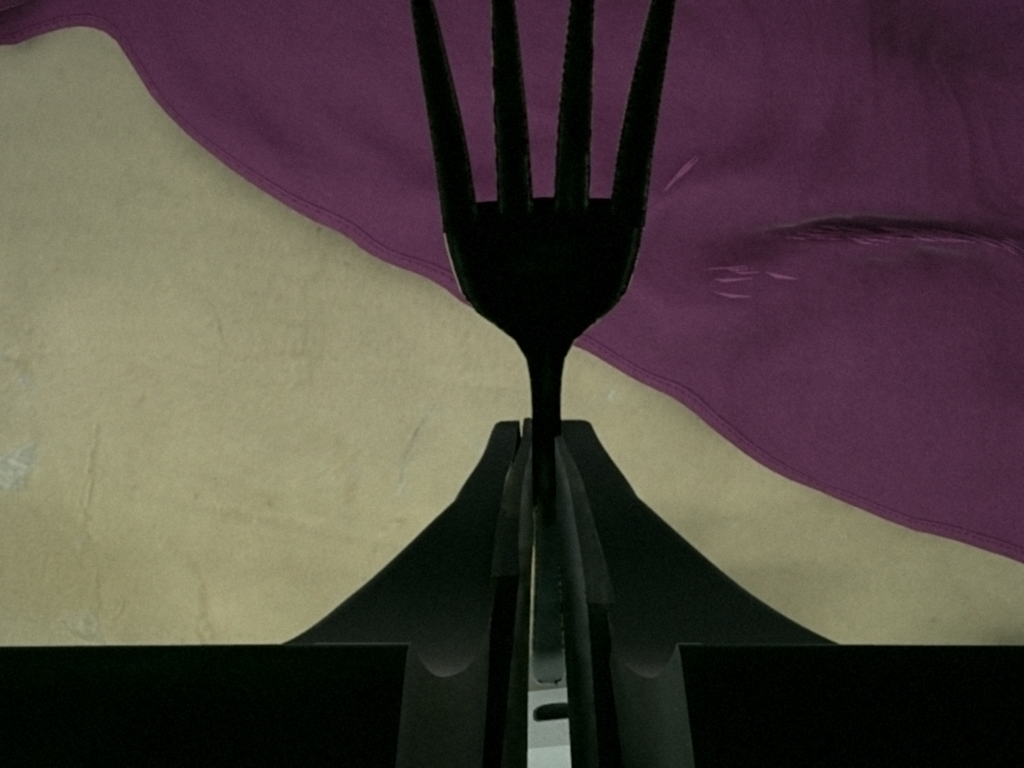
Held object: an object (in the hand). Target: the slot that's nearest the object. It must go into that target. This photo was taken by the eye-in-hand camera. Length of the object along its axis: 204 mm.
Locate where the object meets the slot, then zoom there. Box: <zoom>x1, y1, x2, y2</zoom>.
<zoom>440, 588, 620, 768</zoom>
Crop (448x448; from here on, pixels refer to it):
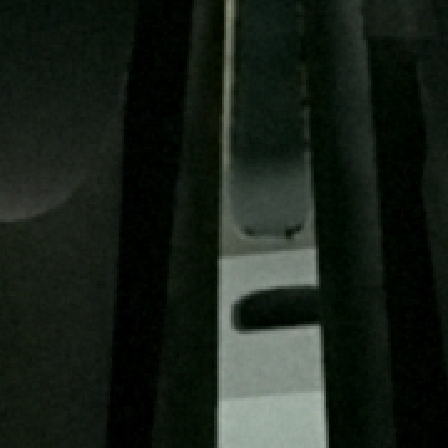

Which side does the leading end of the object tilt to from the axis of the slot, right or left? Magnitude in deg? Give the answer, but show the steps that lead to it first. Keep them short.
Leading end at (270, 236)
50 mm back along its center line: (270, 64)
If it were straight, that would be at (102, 64)
The difference has a component of 161.0 px right
At about 10.83 px/mm, that's 161.0 / 10.83 = 14.9 mm
Its tail end leans asin(14.9 / 50) = 17° that way, so its leading end points left
Final answer: Left, 17 deg

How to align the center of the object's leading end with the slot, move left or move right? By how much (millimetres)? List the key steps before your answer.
Leading end at (270, 236), slot at (282, 307)
Gap along the axis ≈ 13.8 mm
Pushed straight in, it lands at (308, 274)
Its miss has a component of 26.3 px right
Scale that way ≈ 8.8 px/mm
Offset = 26.3 / 8.8 = 3.0 mm
Final answer: Left, 3.0 mm

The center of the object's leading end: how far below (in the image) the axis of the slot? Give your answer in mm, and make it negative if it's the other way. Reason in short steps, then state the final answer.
Leading end at (270, 236), slot at (282, 307)
Gap along the axis ≈ 13.8 mm
Pushed straight in, it lands at (308, 274)
Its miss has a component of 30.0 px up in the image
Scale that way ≈ 9.26 px/mm
Offset = 30.0 / 9.26 = 3.2 mm
Final answer: -3.2

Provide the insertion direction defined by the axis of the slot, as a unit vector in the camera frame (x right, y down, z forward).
[0.33, 0.55, 0.77]

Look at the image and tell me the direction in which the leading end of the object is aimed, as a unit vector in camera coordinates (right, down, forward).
[0.03, 0.56, 0.83]
